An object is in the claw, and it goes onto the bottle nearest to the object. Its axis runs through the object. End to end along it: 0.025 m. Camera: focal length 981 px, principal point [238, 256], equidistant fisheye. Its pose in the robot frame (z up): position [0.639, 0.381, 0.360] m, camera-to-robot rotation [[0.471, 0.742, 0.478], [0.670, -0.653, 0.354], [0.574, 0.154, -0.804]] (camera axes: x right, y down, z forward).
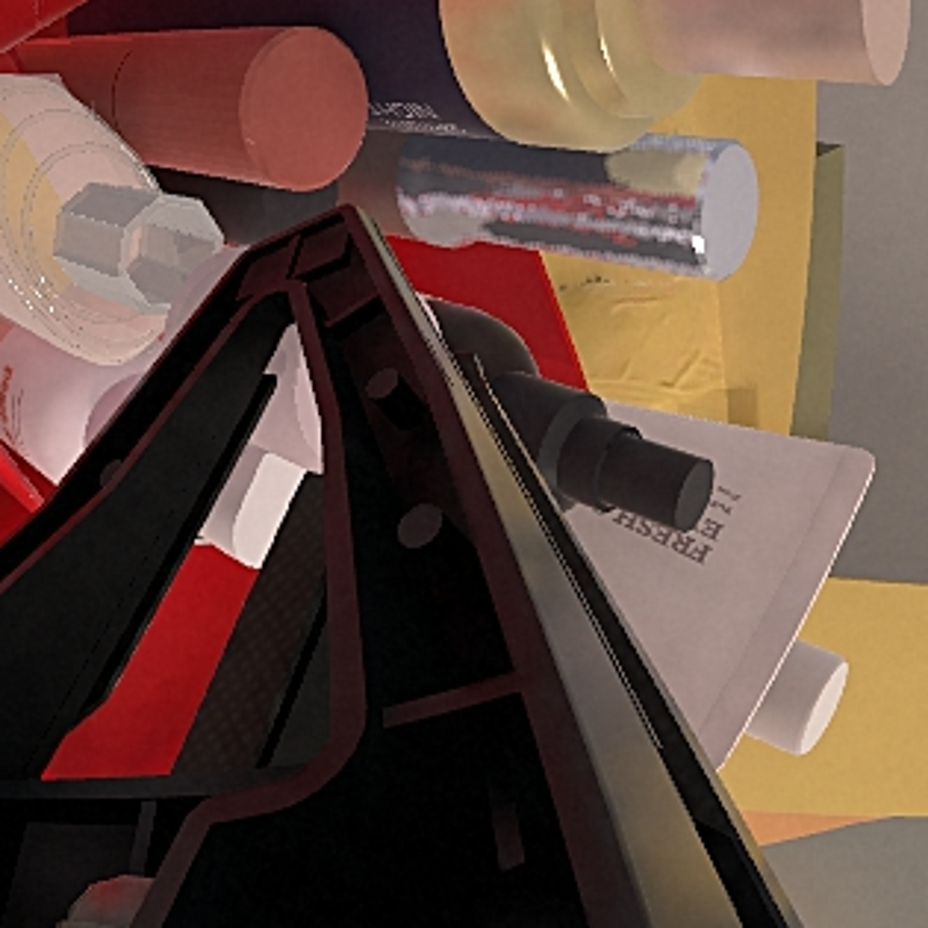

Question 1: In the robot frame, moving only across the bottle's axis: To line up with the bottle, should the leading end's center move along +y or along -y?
+y

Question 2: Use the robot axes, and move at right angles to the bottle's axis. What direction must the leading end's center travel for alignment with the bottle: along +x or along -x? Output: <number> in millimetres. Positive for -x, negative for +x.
3.9

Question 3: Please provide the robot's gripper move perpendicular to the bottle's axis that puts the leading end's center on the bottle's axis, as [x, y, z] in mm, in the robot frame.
[-3.9, 5.3, 0.0]

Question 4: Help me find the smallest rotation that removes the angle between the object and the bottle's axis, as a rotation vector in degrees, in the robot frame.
[0, 3, 0]

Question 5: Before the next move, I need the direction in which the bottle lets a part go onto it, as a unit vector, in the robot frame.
[0.00, 0.00, -1.00]

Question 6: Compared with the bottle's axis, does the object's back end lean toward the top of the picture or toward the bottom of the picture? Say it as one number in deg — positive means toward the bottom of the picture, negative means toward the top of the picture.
-1.8

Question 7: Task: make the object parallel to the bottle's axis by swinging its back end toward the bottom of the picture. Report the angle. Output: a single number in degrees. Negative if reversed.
1.8

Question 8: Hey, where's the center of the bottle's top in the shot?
[172, 256]

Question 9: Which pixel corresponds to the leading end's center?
[242, 336]

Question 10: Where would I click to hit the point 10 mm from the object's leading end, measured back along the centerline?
[294, 353]

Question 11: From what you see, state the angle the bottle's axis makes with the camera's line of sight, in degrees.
32.7 degrees

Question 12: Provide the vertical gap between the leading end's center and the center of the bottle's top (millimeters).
18.9 mm

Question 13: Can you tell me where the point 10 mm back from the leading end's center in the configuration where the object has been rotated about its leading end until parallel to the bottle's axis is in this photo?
[296, 356]

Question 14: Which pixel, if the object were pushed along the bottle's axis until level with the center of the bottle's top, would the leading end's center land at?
[159, 304]

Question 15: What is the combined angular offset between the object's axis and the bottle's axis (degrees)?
3.1 degrees
